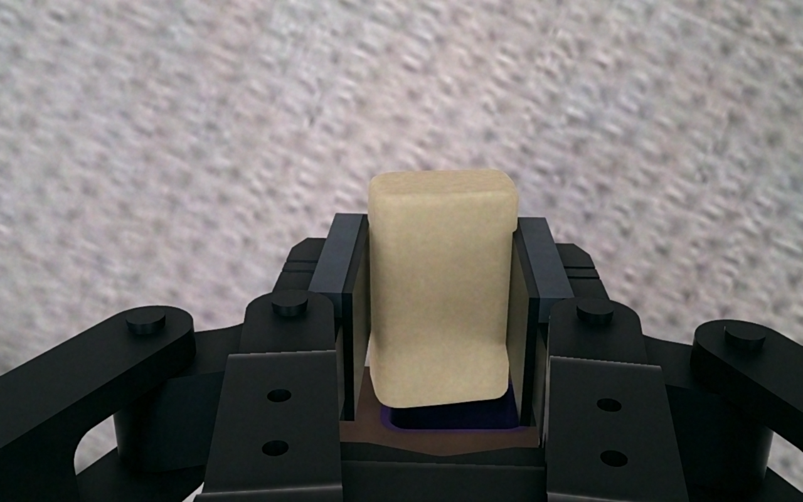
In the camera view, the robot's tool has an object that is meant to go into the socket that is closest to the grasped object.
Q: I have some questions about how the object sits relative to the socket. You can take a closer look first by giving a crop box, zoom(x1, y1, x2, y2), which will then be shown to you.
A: zoom(180, 62, 620, 502)
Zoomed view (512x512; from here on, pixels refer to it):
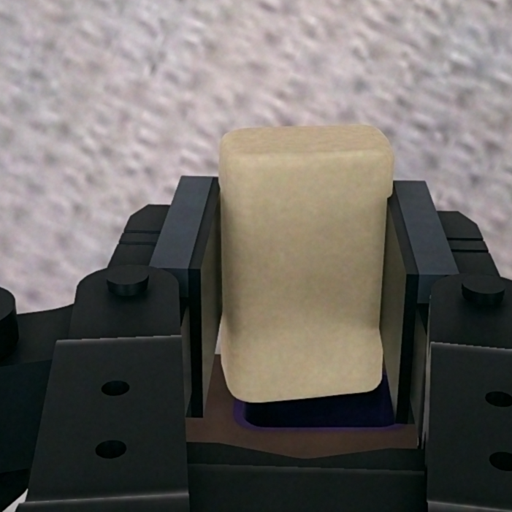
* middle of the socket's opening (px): [321, 398]
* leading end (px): [300, 376]
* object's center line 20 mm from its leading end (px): [303, 268]
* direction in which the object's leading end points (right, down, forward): [-0.01, 0.92, 0.40]
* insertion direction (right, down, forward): [0.02, 0.92, 0.39]
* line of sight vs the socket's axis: 57 deg
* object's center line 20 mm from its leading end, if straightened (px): [300, 267]
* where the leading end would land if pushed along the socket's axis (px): [300, 427]
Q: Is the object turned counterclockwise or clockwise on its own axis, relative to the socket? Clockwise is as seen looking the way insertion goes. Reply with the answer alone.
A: counterclockwise
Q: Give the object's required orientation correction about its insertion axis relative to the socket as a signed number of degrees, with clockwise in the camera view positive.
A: 11°
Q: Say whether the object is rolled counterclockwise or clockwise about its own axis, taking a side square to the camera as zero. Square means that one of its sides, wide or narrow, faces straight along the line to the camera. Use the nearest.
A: counterclockwise
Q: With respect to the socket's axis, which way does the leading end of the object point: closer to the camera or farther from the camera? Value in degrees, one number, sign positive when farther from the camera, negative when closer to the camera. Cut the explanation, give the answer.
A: +1
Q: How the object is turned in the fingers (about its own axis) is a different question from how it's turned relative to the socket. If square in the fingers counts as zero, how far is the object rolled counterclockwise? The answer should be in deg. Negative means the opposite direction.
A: +11
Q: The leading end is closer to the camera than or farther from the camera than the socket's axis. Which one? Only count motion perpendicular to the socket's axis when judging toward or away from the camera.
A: closer
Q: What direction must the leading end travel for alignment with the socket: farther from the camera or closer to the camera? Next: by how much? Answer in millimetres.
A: 9 mm farther
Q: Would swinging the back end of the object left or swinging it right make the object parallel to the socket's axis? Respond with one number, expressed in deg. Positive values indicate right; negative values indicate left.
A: -1
